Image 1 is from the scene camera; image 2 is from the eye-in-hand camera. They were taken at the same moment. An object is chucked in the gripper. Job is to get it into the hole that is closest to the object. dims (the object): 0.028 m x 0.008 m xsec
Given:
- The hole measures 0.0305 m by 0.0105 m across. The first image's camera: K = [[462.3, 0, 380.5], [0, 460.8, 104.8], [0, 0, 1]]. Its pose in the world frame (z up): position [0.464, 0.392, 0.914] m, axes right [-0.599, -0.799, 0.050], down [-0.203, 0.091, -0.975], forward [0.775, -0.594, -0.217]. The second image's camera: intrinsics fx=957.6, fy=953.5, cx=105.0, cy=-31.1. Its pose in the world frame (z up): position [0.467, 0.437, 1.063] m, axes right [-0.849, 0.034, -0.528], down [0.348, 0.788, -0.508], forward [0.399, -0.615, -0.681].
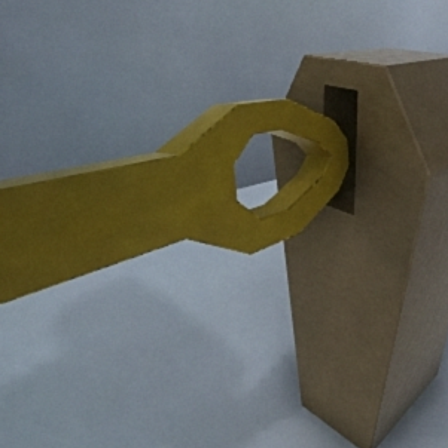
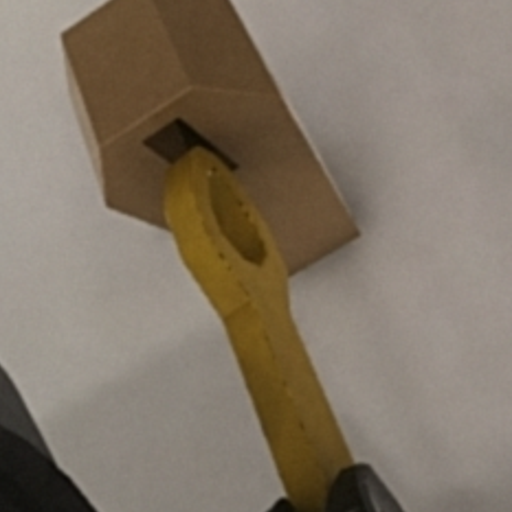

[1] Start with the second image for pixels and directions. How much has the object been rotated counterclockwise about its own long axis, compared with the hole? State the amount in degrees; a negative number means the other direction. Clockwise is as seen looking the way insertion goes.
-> +10

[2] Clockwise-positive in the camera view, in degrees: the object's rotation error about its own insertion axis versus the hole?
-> -10°
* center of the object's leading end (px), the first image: [336, 151]
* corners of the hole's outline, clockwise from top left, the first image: [324, 84], [358, 90], [354, 215], [322, 203]
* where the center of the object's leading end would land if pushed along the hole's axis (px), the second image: [192, 155]
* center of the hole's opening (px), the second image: [192, 154]
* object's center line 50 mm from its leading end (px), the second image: [273, 359]
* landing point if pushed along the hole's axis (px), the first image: [338, 150]
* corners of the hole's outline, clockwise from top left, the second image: [140, 141], [178, 117], [240, 166], [204, 188]
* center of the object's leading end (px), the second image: [193, 158]
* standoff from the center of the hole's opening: 0.8 mm

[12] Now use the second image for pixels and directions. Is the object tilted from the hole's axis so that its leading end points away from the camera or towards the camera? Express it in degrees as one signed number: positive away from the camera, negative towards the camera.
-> +3
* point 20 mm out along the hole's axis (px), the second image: [223, 227]

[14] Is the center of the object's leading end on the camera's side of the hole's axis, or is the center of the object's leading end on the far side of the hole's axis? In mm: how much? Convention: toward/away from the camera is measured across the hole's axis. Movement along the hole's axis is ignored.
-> far side, 0.2 mm

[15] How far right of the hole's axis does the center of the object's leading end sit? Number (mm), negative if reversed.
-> -0.2
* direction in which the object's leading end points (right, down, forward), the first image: [0.60, -0.10, 0.80]
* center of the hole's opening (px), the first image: [339, 150]

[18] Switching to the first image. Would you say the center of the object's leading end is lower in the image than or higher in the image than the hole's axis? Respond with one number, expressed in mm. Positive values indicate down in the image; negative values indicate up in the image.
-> +0.1
